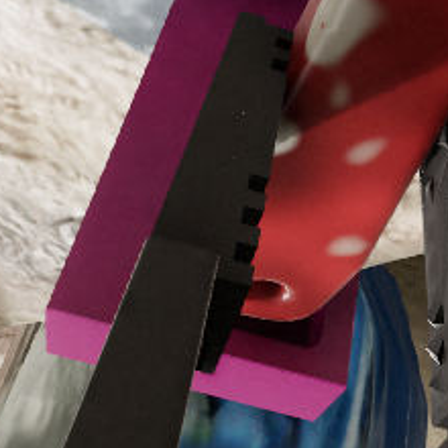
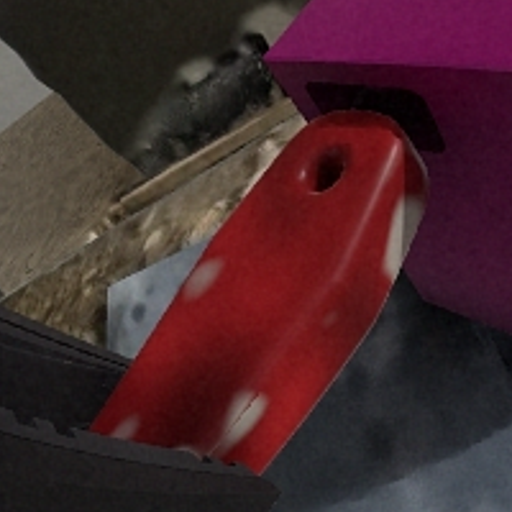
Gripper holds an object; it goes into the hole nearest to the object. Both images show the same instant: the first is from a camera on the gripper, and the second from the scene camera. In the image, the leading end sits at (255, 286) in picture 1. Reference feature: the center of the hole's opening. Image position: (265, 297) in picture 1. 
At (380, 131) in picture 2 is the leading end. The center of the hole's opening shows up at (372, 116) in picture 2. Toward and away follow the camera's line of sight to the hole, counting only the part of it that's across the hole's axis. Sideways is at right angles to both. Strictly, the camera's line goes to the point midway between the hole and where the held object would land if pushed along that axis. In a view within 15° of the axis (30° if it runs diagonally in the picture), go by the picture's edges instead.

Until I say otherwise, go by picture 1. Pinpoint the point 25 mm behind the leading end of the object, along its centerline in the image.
(289, 221)
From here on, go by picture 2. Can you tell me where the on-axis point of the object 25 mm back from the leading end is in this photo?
(293, 270)
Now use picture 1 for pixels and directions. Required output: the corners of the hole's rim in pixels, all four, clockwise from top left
(213, 246), (330, 278), (319, 351), (194, 318)
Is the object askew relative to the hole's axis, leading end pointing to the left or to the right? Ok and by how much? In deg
0 deg
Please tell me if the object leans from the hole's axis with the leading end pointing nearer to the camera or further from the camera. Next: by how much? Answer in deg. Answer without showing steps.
3 deg nearer
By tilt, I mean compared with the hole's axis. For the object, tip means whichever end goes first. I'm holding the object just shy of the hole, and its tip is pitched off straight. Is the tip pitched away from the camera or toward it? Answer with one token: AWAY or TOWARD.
TOWARD
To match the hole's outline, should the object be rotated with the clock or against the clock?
with
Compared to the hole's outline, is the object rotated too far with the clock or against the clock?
against
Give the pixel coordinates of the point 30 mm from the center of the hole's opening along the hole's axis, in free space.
(304, 228)
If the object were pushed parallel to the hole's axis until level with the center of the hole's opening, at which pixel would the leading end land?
(252, 290)
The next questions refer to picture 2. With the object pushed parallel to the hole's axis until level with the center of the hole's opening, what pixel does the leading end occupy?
(386, 120)
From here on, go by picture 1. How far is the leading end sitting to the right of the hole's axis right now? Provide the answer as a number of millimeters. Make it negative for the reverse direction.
-2.6
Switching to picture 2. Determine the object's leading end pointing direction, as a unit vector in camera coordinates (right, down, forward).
[0.56, -0.78, 0.27]
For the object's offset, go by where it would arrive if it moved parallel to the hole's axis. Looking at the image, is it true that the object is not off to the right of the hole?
No
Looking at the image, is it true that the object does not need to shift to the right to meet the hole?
Yes
